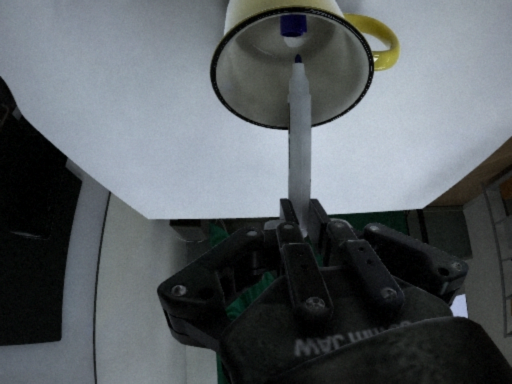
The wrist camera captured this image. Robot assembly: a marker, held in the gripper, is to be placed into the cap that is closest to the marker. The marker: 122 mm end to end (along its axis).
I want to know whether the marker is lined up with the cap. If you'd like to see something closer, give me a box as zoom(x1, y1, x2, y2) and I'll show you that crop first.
zoom(240, 10, 340, 110)
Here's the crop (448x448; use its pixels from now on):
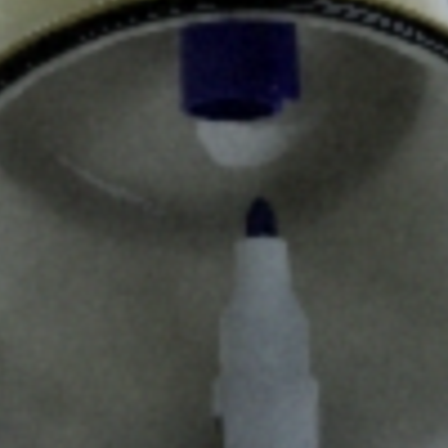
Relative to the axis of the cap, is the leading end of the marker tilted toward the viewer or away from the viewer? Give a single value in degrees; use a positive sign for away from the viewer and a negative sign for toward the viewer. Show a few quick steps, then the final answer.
If it were straight, the marker would be seen about 79° from end-on
It's seen about 70° from end-on
Its rear end leans 79 - 70 = 9° toward the viewer, so its leading end points away from the viewer
Final answer: +9
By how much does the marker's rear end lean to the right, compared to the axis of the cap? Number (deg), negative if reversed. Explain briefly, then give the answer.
Leading end at (259, 197)
30 mm back along its center line: (266, 391)
If it were straight, that would be at (263, 394)
The difference has a component of 2.3 px to the right
At about 6.89 px/mm, that's 2.3 / 6.89 = 0.3 mm
Its rear end leans asin(0.3 / 30) = 1° that way, so its leading end points to the left
Final answer: +1
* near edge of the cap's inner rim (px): (230, 98)
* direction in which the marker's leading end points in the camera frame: [-0.01, -0.98, -0.19]
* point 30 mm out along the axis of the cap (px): (236, 295)
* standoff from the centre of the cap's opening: 15.6 mm
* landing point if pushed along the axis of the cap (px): (256, 99)
